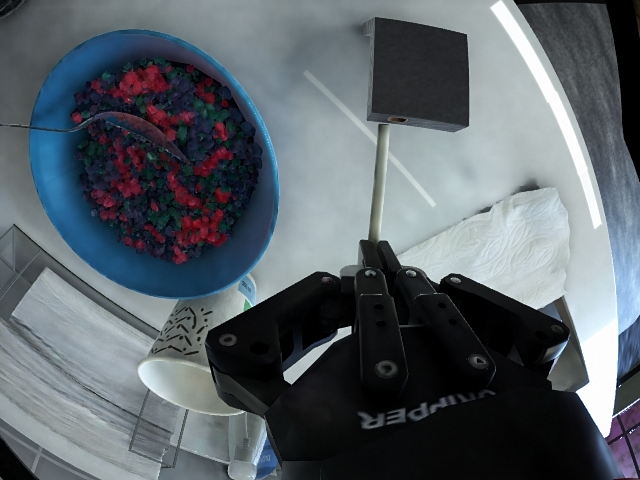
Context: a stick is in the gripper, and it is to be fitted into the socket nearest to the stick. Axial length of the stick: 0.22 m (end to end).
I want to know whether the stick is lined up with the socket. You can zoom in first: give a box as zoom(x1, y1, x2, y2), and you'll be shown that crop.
zoom(330, 70, 430, 170)
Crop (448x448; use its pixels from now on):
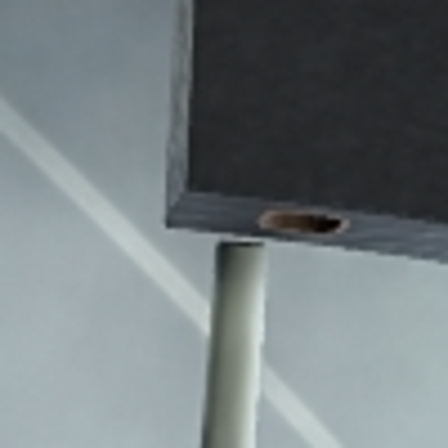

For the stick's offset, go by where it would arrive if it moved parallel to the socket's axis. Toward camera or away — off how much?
8.7 mm away from the camera.

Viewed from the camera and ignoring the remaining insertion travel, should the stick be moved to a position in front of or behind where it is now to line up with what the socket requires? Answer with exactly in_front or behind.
in_front

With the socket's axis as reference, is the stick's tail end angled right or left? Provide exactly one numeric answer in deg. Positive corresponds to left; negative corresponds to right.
1.1

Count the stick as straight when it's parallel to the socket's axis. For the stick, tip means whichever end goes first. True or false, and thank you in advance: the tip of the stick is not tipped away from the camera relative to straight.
True

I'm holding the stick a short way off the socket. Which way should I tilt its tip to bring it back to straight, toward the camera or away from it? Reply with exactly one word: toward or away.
away
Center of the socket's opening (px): (303, 222)
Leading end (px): (241, 241)
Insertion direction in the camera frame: [0.07, -0.98, -0.17]
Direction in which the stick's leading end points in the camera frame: [0.03, -0.92, -0.40]
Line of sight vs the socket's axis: 76.5°
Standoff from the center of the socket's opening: 0.6 mm
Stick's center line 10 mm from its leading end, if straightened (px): (236, 331)
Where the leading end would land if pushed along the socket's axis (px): (242, 236)
